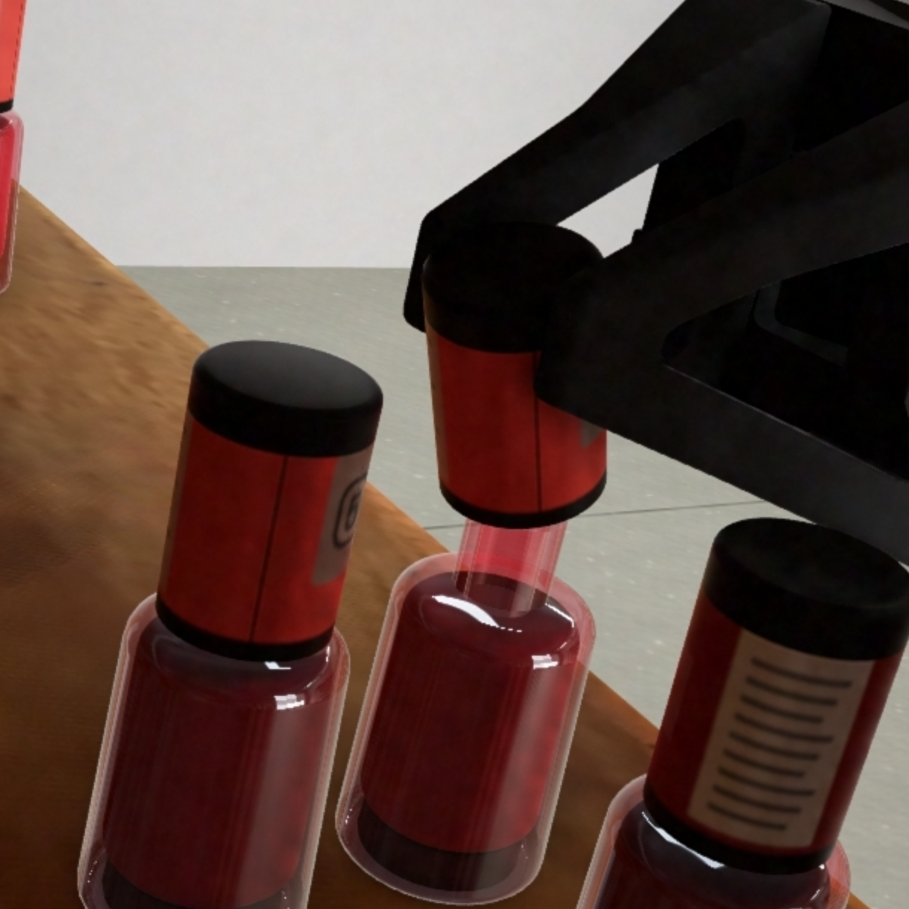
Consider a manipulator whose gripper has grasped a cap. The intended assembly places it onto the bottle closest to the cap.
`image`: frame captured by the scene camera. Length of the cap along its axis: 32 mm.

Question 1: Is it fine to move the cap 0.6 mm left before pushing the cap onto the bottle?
Not yet. That move goes the wrong way. Swing the cap's tail end 13° right and 16° away from the camera, pivoting on its leading end. Move the cap 0.6 mm right. Then slide it straight on.
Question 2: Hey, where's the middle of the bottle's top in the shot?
[519, 509]
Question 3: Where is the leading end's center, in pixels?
[522, 476]
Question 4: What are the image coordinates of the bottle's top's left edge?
[470, 496]
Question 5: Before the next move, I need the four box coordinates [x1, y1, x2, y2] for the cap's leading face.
[439, 427, 606, 529]
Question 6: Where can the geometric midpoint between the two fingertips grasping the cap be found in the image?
[482, 306]
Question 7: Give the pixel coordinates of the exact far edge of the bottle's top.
[524, 490]
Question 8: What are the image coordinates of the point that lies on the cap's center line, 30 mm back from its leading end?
[513, 276]
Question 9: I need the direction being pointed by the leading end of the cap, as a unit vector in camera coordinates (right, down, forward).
[0.08, 0.79, 0.60]
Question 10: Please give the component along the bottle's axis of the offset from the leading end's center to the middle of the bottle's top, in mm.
4.5 mm
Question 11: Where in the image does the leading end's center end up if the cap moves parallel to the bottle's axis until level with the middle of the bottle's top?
[514, 507]
